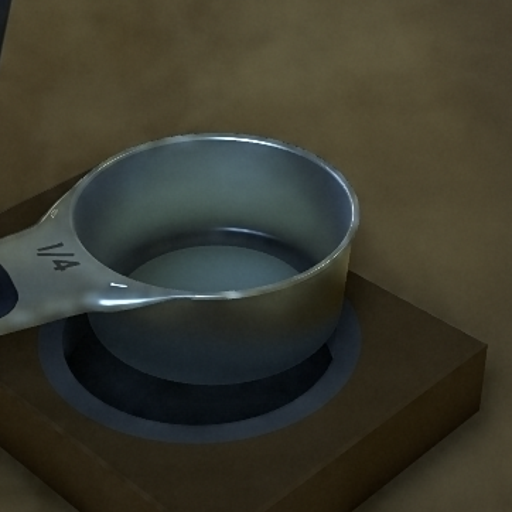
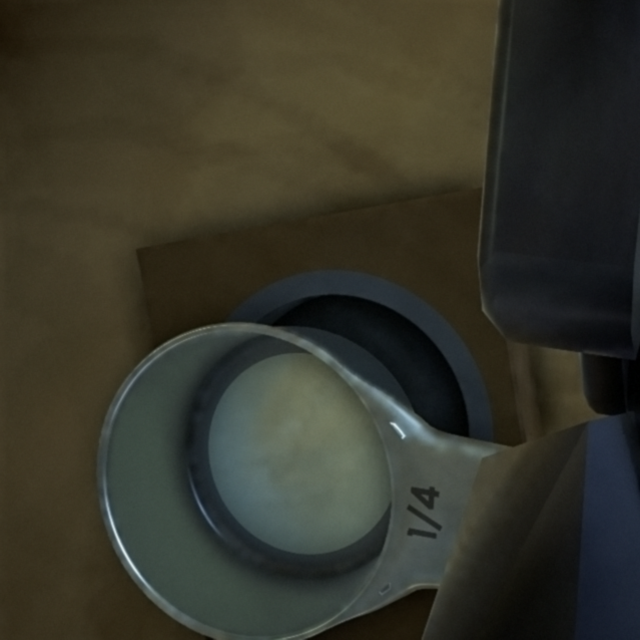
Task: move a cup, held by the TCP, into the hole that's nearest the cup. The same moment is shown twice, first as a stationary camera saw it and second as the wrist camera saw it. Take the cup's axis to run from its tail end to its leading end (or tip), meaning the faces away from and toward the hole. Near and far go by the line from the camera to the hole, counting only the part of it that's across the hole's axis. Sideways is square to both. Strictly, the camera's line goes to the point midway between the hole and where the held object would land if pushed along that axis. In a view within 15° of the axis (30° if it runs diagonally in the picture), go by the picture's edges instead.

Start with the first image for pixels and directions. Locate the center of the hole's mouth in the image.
(199, 331)
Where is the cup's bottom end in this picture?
(214, 306)
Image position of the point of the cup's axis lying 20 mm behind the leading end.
(212, 228)
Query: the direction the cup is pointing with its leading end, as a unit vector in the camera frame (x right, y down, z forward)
[0.02, 0.83, 0.56]
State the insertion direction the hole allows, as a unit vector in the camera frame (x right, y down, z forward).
[0.02, 0.83, 0.55]
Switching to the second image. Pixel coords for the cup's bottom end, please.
(303, 453)
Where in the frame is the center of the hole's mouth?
(336, 431)
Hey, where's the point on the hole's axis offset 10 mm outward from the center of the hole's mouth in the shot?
(315, 442)
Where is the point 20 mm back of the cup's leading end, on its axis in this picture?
(256, 479)
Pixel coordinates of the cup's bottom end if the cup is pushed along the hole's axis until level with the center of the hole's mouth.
(303, 453)
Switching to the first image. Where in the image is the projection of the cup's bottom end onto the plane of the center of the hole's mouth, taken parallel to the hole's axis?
(214, 307)
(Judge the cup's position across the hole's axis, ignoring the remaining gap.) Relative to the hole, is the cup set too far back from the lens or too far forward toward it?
Too far back from the lens, 8 mm.
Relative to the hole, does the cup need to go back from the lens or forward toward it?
Forward toward the lens, 8 mm.
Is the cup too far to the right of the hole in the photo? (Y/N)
Y
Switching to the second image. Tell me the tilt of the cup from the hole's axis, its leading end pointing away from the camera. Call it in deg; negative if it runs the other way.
0
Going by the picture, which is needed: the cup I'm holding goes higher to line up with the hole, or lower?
higher
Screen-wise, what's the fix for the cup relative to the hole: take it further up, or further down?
Take it further up on the screen.
